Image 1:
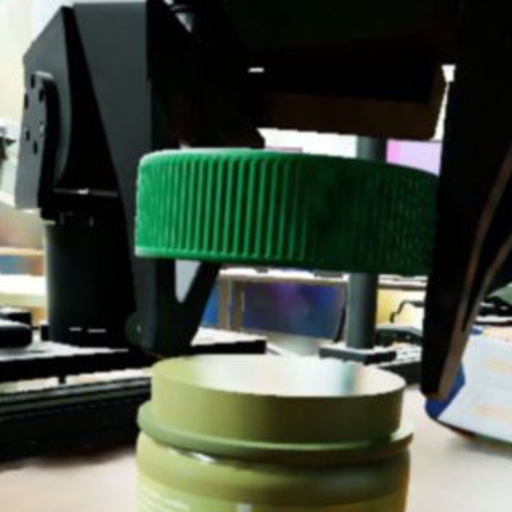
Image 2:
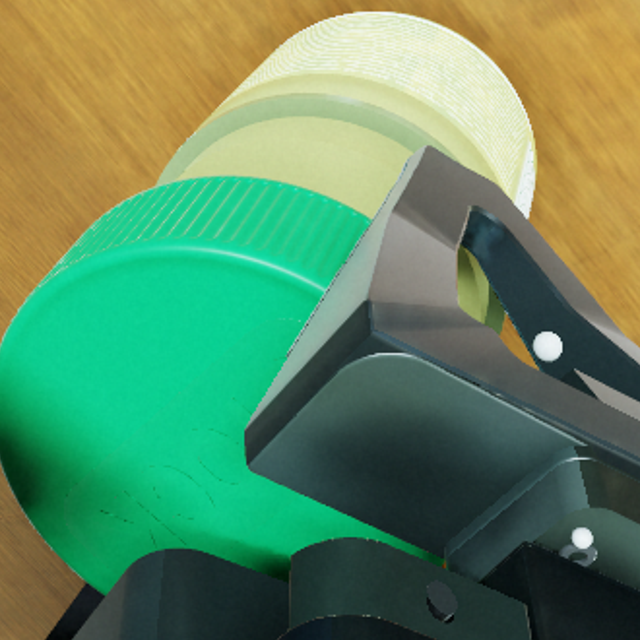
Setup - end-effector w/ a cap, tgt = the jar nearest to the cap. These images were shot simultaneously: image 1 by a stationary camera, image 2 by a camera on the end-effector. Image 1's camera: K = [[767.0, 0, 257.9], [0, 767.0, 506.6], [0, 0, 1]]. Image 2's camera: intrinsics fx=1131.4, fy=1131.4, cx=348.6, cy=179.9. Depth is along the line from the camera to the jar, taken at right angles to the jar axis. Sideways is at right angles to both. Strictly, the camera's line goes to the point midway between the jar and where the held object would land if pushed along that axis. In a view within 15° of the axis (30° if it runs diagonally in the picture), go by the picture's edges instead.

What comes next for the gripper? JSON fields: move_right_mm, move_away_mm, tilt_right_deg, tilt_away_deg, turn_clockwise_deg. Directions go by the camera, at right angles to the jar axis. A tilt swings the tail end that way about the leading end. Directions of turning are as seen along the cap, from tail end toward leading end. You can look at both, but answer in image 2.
{"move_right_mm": 0.3, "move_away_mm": -0.1, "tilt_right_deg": -1, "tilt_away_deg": -1, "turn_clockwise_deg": 0}
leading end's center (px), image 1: (285, 266)
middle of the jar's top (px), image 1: (278, 372)
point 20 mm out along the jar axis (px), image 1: (283, 284)
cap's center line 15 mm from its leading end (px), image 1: (290, 194)
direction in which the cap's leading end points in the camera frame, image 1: [-0.07, 0.95, 0.31]
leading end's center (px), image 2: (258, 382)
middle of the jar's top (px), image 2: (303, 304)
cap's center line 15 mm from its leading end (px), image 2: (226, 443)
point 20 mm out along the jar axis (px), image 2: (268, 368)
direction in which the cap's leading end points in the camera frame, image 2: [0.22, -0.40, 0.89]
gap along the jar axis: 24.0 mm
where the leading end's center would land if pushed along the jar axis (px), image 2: (301, 303)
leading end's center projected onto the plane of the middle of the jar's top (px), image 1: (278, 372)
